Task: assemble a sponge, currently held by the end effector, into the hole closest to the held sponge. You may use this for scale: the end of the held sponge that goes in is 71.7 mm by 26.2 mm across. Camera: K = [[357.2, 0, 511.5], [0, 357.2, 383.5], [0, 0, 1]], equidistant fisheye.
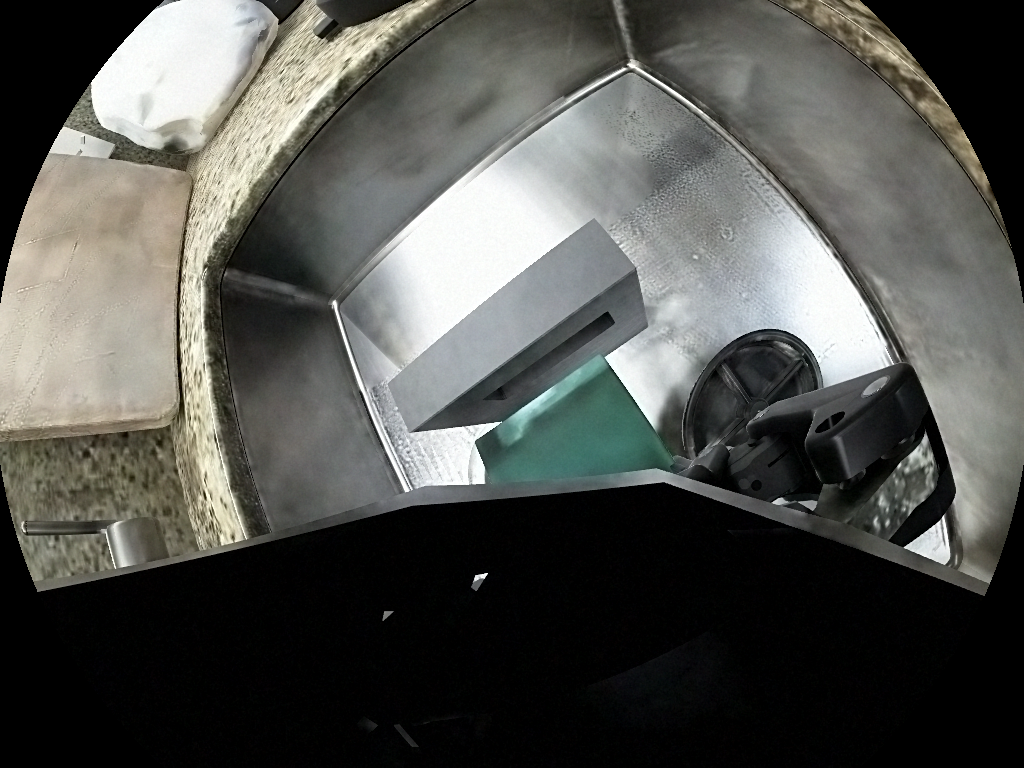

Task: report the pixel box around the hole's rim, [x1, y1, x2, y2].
[481, 310, 615, 400]
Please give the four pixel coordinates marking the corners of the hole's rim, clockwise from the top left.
(481,400), (607,310), (615,323), (504,400)
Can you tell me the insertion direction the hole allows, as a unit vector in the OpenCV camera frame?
[-0.49, -0.84, 0.25]
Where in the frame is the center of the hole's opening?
(550,360)
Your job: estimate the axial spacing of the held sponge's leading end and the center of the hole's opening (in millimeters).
17.9 mm
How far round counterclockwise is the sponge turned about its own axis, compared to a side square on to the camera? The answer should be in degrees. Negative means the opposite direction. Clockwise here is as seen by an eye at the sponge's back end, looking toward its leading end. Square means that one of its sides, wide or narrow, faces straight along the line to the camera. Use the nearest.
14
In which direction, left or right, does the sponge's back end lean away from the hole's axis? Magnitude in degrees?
Left, 1 deg
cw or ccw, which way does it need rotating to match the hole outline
ccw
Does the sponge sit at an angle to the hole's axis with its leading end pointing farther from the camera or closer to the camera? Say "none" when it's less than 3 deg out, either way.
Farther
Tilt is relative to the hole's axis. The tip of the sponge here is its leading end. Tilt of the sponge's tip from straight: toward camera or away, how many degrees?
Away, 19°
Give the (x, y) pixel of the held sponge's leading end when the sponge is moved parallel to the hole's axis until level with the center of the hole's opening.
(526,374)
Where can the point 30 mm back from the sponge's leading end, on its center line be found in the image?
(574,459)
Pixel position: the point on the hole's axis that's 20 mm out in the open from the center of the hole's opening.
(572,395)
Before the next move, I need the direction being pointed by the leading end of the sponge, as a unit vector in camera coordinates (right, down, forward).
[-0.38, -0.74, 0.55]
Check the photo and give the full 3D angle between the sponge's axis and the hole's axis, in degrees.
19 deg
